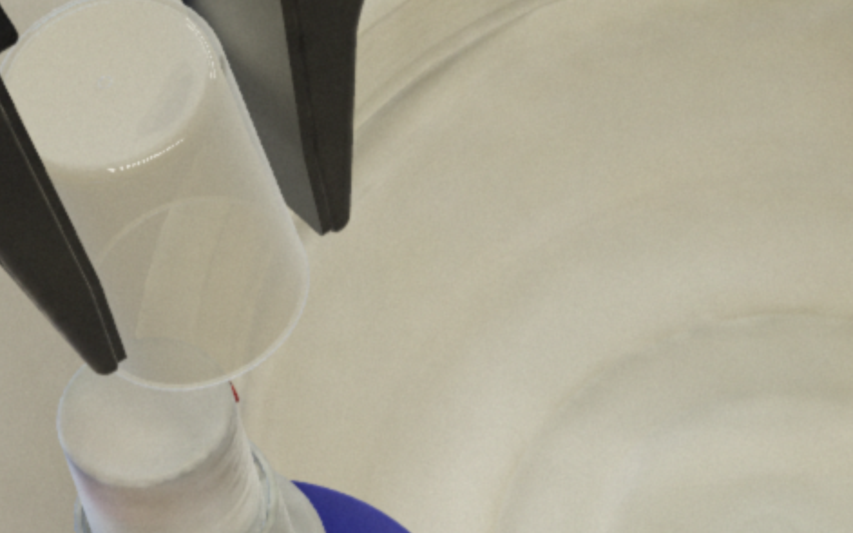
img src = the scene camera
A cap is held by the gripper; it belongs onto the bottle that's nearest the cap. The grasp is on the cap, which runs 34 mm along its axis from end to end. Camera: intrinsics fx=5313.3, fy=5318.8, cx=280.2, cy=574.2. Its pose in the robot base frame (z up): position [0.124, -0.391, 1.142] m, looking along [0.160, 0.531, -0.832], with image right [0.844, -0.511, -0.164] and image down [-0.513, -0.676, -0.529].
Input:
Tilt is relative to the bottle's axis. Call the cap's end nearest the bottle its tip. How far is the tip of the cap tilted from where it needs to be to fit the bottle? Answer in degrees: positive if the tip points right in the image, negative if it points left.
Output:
+3.6°
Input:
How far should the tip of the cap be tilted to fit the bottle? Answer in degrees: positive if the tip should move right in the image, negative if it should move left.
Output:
-3.6°
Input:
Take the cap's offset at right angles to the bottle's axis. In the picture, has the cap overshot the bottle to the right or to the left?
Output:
It has overshot to the right.
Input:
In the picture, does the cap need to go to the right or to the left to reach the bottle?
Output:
It needs to go to the left.
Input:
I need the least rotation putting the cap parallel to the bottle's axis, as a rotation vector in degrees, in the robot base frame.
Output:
[1, 3, 0]
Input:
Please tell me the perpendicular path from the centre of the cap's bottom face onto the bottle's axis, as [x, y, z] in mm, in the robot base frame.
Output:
[-8.2, 0.6, 0.0]
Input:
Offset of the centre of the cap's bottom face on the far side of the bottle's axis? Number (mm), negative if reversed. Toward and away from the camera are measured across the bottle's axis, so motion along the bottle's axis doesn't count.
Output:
2
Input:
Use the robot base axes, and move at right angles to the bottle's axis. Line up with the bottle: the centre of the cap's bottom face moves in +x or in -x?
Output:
-x
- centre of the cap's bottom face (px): [195, 292]
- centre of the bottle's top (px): [143, 406]
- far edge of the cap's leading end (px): [166, 204]
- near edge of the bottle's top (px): [165, 477]
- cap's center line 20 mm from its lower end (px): [142, 170]
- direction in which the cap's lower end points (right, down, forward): [0.22, 0.51, 0.83]
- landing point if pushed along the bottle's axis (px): [218, 367]
